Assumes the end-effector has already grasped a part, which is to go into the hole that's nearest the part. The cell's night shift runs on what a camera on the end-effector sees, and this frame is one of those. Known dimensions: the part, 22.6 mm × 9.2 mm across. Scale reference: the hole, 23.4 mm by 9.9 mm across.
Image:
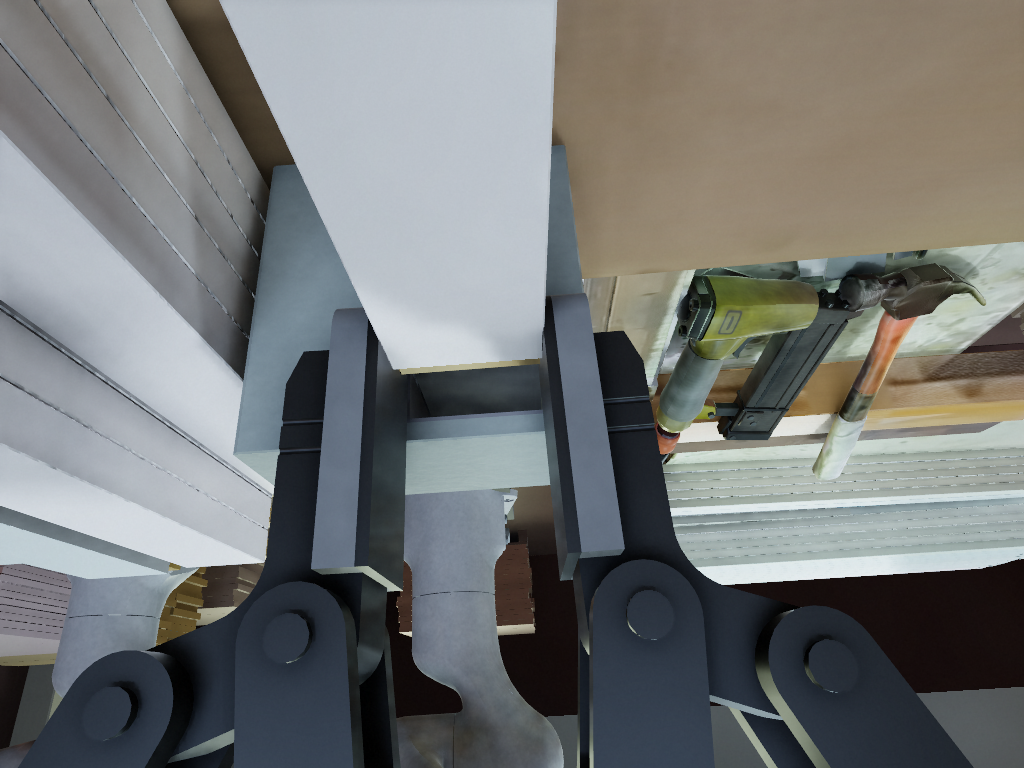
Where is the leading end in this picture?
(470, 356)
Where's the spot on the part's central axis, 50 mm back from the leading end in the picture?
(421, 107)
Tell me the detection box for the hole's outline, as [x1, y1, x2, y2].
[409, 357, 547, 418]
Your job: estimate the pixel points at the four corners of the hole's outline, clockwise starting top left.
(410, 366), (542, 357), (547, 409), (409, 418)
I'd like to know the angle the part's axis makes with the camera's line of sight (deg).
27°
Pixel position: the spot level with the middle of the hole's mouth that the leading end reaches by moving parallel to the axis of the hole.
(474, 379)
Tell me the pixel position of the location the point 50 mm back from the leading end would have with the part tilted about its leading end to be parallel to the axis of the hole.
(415, 95)
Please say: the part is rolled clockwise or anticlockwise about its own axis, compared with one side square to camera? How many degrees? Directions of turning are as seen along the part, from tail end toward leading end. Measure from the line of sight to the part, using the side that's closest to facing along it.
Clockwise, 7°
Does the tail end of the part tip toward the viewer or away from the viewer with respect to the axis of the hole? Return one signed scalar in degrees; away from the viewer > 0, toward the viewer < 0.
-2
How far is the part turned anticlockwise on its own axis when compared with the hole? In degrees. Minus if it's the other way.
1
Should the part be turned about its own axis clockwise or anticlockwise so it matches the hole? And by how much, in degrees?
Clockwise, 1°
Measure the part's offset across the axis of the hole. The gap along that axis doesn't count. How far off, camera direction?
1.7 mm too far from the camera.
